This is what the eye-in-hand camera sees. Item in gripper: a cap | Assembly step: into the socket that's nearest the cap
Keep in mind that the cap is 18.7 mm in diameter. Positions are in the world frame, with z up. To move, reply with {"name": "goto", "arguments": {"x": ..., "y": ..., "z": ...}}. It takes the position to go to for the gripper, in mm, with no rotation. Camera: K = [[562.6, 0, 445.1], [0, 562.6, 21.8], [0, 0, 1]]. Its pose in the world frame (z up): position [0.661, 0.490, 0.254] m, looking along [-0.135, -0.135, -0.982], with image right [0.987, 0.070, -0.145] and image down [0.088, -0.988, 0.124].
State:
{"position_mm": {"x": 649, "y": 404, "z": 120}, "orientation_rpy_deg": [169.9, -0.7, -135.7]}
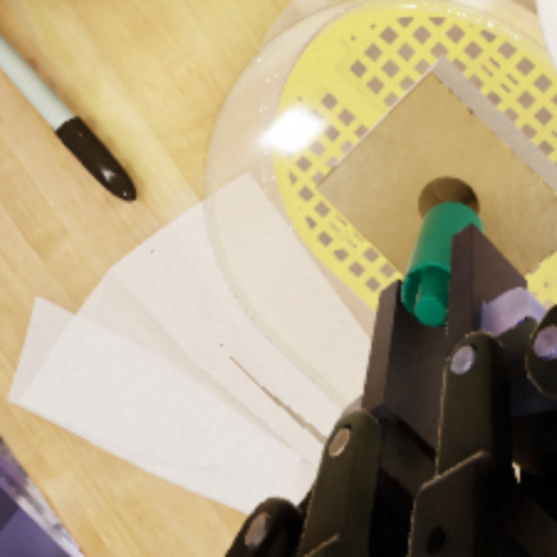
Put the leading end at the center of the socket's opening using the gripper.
{"name": "goto", "arguments": {"x": 646, "y": 404, "z": 104}}
